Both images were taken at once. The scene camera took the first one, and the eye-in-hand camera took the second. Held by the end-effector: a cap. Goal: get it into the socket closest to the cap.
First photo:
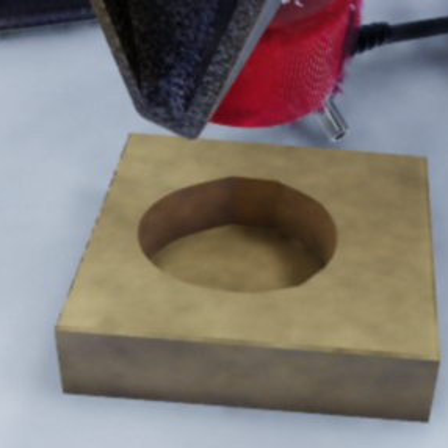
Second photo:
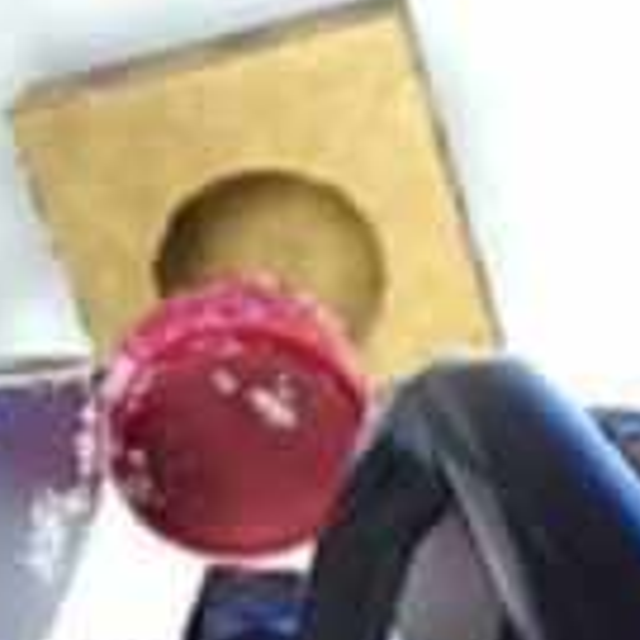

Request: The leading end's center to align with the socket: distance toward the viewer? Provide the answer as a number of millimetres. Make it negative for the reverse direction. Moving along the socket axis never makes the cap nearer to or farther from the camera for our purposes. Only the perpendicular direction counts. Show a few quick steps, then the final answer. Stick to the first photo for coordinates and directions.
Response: The first photo: leading end at (243, 66), socket at (241, 231)
The second photo: leading end at (234, 387), socket at (270, 277)
Let g be the gap along the axis, d the offset away from the first photo's camera, and s the offset to the right in the first photo
s ≈ 0.0 mm
In the first photo it looks 26.0 mm out along the axis: 0.81 g + 0.58 d = 26.0
In the second photo it looks -0.4 mm across the axis (right is positive): -0.8 d - 0.6 s = -0.4
Solving: g = 31.7 mm, d = 0.5 mm
Answer: 0.5

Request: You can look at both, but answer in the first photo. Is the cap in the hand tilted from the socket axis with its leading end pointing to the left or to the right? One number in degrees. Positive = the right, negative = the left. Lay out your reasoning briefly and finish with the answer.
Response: Leading end at (243, 66)
10 mm back along its center line: (250, 13)
If it were straight, that would be at (244, 6)
The difference has a component of 6.2 px to the right
At about 6.61 px/mm, that's 6.2 / 6.61 = 0.9 mm
Its tail end leans asin(0.9 / 10) = 5° that way, so its leading end points to the left
Answer: -5

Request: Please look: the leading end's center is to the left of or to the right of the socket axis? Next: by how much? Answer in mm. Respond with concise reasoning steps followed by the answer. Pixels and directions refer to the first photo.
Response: Leading end at (243, 66), socket at (241, 231)
Gap along the axis ≈ 31.6 mm
Pushed straight in, it lands at (240, 229)
Its miss has a component of 0.3 px to the left
Scale that way ≈ 5.61 px/mm
Offset = 0.3 / 5.61 = 0.1 mm
Answer: 0.1 mm left

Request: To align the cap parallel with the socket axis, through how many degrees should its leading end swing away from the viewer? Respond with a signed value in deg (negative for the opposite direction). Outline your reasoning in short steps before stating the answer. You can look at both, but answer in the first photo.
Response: If it were straight, the cap would be seen about 64° from end-on
It's seen about 52° from end-on
Its tail end leans 64 - 52 = 12° toward the viewer, so its leading end points away from the viewer
Answer: -12
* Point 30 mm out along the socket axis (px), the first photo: (243, 77)
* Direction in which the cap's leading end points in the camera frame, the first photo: [-0.17, 0.61, 0.77]
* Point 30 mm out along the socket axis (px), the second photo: (239, 379)
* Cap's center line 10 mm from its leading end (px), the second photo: (233, 418)
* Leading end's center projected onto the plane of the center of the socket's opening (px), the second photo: (267, 278)
